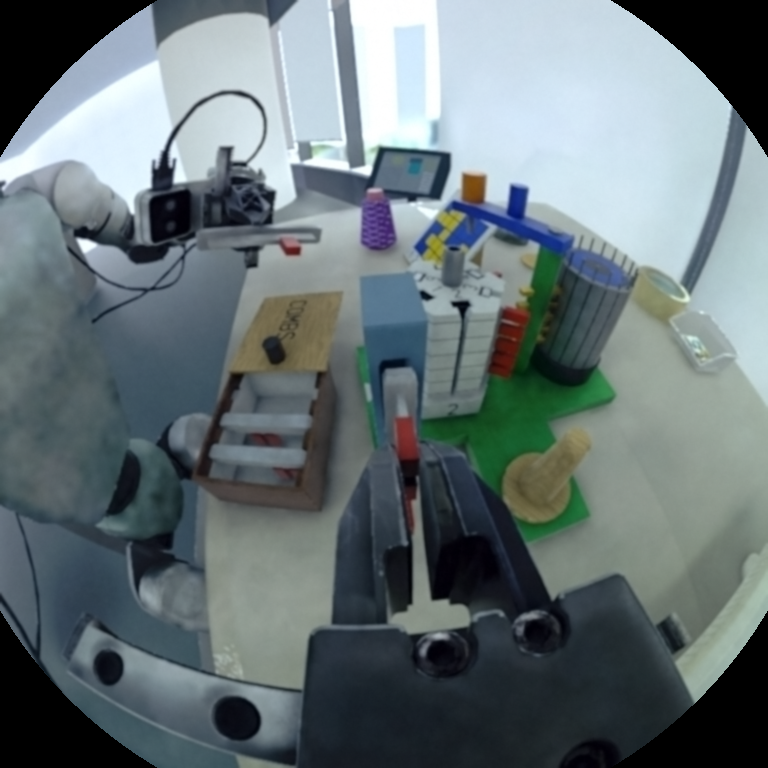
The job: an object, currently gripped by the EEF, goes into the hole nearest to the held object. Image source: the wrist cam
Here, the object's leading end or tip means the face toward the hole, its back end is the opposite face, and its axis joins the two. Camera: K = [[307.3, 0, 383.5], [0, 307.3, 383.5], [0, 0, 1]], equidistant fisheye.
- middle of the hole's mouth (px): [397, 422]
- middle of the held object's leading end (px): [399, 444]
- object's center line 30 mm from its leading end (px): [406, 500]
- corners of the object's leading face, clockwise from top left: [381, 367], [414, 365], [410, 493], [388, 495]
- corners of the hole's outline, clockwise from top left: [378, 360], [413, 357], [409, 459], [387, 462]
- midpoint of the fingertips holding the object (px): [405, 454]
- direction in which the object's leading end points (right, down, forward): [-0.05, -0.58, 0.81]
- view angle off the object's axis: 47 degrees
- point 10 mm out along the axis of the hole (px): [400, 441]
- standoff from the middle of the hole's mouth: 10.7 mm
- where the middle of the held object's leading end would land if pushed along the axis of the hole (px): [396, 424]
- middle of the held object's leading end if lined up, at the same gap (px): [400, 442]
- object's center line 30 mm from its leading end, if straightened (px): [408, 507]
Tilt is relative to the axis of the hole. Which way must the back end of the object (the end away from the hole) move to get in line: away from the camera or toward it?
Away from the camera
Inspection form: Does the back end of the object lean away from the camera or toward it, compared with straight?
The back end leans 14° toward the camera.
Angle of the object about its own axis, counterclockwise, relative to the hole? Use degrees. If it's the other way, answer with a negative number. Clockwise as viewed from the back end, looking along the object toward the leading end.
-1
